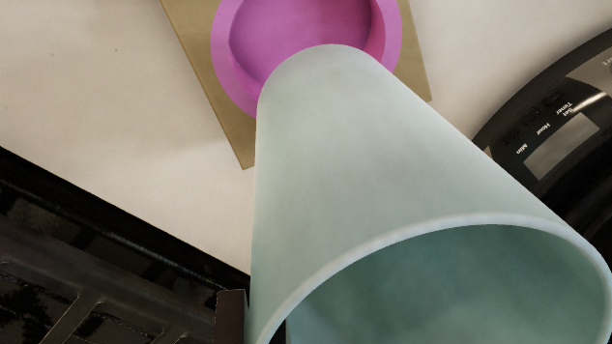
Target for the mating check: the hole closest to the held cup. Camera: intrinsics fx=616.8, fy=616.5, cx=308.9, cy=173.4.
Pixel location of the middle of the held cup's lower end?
(324, 106)
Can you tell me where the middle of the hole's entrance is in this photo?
(308, 45)
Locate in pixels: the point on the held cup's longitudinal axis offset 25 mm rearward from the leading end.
(338, 138)
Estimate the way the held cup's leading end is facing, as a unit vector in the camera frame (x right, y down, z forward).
[-0.18, -0.56, 0.81]
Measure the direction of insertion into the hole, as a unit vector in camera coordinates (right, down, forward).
[-0.16, -0.56, 0.82]
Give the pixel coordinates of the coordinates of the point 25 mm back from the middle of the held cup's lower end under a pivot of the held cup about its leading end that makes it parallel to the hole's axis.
(336, 138)
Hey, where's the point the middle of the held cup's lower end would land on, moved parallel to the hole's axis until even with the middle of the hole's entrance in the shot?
(314, 79)
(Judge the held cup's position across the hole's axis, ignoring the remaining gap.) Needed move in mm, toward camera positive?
16.0 mm
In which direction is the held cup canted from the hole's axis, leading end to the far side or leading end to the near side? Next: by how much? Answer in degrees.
1° to the near side
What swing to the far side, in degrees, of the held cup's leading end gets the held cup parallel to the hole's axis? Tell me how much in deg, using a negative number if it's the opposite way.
1
